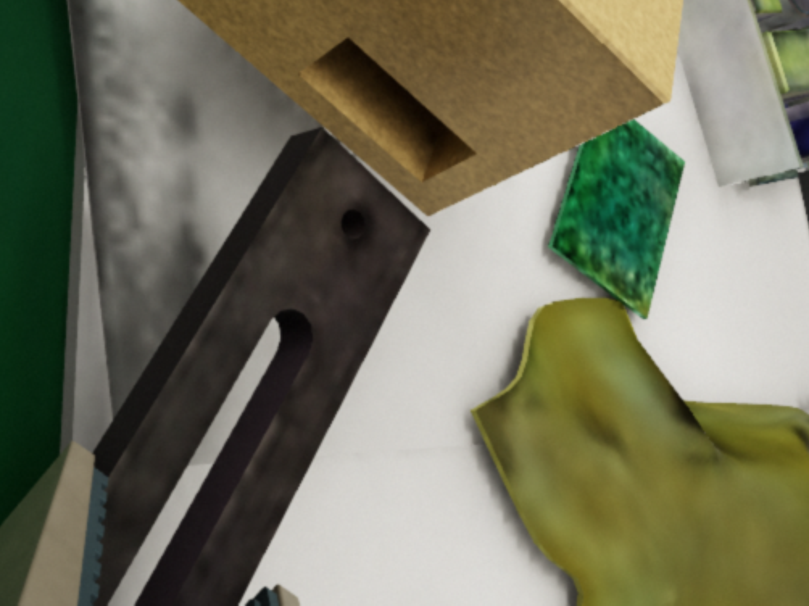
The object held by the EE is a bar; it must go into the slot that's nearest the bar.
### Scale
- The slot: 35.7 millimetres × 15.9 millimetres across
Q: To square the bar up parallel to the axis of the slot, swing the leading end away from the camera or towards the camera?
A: away
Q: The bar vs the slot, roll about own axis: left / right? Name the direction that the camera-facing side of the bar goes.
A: right
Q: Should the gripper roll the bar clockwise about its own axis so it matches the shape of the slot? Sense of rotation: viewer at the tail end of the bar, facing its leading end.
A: no
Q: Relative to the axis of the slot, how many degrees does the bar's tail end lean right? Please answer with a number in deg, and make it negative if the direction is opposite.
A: -7
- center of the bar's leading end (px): (360, 183)
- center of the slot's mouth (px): (386, 113)
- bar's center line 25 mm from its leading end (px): (298, 292)
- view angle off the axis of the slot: 45 degrees
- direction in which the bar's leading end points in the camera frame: [0.49, -0.75, 0.43]
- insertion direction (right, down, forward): [0.37, -0.68, 0.64]
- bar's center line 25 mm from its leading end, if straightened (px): (319, 285)
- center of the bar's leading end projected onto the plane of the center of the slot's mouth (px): (388, 114)
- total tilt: 15 degrees
